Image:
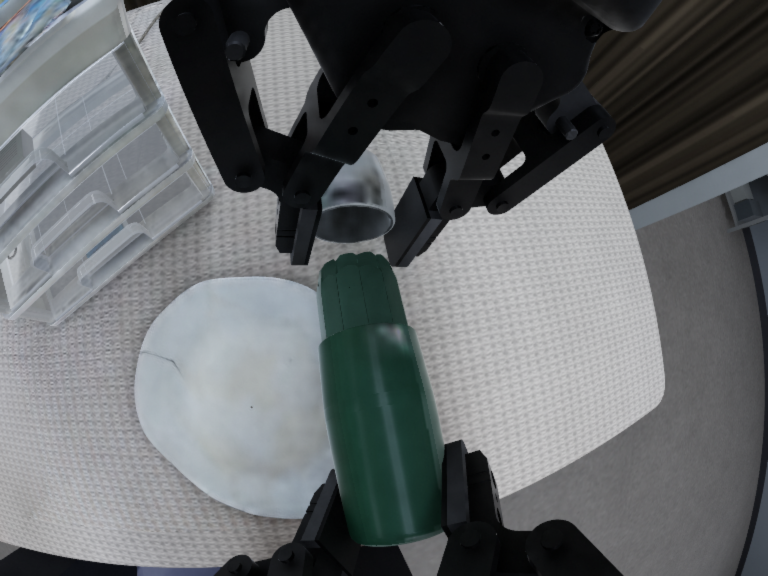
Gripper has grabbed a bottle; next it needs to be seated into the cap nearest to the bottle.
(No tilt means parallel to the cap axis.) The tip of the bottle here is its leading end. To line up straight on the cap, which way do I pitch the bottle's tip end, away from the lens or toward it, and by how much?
Toward the lens, 13°

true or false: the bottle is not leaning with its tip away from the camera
false

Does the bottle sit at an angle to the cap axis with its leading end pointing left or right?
Left

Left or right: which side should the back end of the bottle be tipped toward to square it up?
Left

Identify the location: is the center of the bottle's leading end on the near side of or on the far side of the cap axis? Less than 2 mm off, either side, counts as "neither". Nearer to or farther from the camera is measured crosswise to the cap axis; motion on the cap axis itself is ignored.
neither
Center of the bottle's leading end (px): (354, 271)
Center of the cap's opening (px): (350, 225)
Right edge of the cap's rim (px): (390, 223)
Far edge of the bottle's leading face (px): (356, 289)
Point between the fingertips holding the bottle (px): (403, 484)
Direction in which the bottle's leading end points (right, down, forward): [-0.19, -0.86, 0.47]
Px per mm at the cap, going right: 2.3
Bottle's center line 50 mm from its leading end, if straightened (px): (364, 395)
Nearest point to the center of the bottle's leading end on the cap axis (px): (353, 271)
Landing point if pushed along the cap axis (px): (351, 226)
